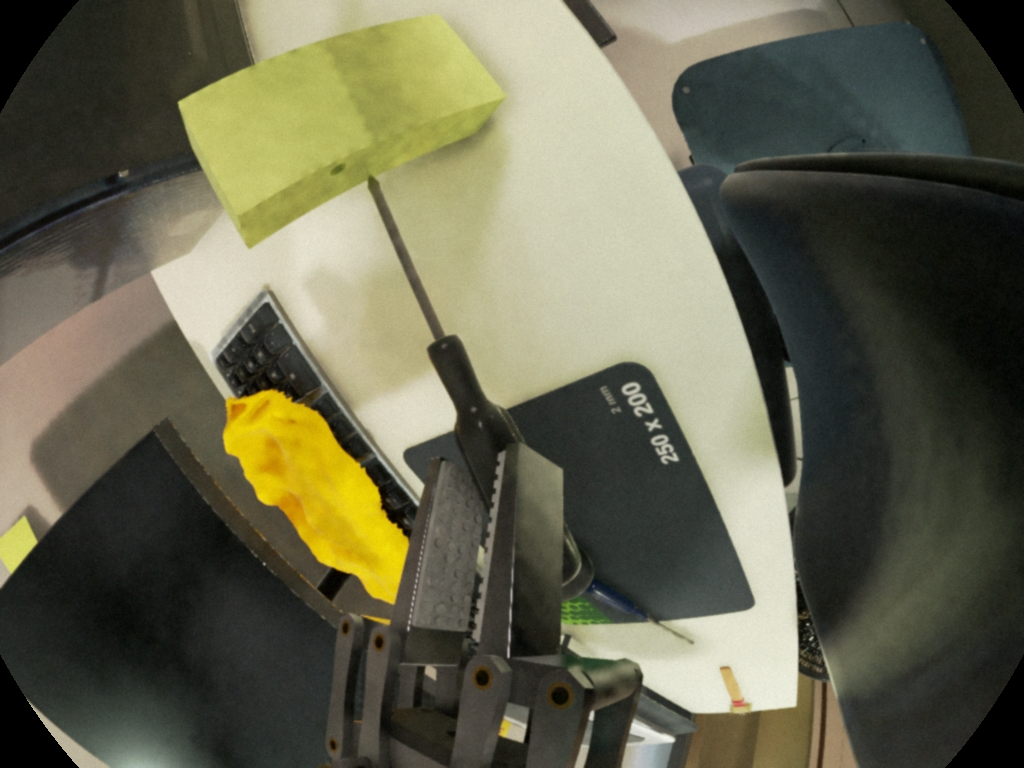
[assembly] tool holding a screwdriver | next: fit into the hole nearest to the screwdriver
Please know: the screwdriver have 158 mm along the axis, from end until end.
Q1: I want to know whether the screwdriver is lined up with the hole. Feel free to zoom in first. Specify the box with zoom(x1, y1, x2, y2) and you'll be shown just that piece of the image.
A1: zoom(310, 110, 420, 220)
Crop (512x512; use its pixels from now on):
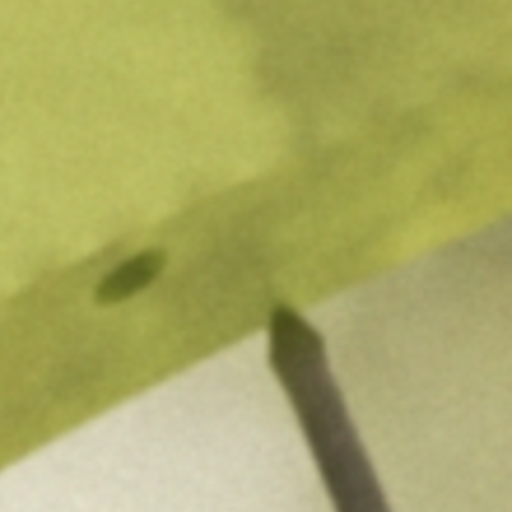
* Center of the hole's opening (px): (130, 277)
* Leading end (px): (266, 277)
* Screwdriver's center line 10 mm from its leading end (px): (311, 386)
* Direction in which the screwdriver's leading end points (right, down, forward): [-0.41, -0.90, -0.14]
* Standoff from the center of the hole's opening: 1.7 mm
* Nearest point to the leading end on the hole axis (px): (142, 294)
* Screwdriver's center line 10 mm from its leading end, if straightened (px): (336, 380)
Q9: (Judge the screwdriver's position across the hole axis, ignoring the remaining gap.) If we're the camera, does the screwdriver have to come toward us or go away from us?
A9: toward us
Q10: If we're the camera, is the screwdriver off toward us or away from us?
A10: away from us
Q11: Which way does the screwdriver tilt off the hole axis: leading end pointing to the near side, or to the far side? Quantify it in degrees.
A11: 8 deg to the far side
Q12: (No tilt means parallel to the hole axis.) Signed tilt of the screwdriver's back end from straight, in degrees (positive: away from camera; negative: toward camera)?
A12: -8°
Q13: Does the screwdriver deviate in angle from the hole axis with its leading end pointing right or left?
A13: Right
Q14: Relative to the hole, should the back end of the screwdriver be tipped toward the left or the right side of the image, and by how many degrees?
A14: Toward the right side, 10 degrees
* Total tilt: 13 deg
